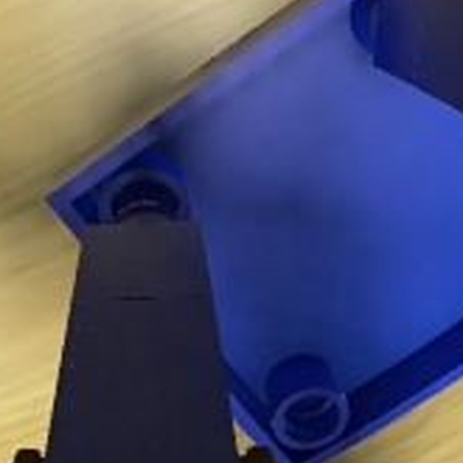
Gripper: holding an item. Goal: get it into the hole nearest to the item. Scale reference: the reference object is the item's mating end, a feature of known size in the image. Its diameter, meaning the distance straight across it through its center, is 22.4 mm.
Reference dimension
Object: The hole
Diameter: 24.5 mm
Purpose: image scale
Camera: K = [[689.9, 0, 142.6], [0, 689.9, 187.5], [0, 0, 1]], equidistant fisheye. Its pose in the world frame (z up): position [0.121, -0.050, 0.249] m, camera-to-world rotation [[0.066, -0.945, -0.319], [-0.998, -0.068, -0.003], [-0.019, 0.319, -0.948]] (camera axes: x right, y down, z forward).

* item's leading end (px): (145, 231)
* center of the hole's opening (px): (145, 213)
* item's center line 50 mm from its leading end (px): (145, 326)
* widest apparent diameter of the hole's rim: 73 px
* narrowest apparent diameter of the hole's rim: 67 px
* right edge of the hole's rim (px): (181, 214)
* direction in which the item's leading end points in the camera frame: [0.00, -0.38, 0.92]
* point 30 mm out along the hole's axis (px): (143, 248)
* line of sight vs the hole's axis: 21°
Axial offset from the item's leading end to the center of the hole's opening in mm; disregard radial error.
Unclear from this far: probably 9 to 33 mm. A closer look would help.
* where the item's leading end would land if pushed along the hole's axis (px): (146, 198)
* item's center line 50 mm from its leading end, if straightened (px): (142, 314)
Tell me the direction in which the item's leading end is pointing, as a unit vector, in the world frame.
[0.07, 0.02, -1.00]
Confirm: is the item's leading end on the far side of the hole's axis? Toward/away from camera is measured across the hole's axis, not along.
no
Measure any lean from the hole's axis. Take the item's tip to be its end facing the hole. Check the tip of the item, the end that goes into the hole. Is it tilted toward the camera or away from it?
Toward the camera
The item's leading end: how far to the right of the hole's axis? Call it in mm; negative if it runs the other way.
0.4
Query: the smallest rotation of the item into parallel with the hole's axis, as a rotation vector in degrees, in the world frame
[-1, 4, 0]
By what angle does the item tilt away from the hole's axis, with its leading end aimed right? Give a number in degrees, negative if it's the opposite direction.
-1
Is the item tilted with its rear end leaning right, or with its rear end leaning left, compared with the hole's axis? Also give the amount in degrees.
right, 1°
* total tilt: 4°
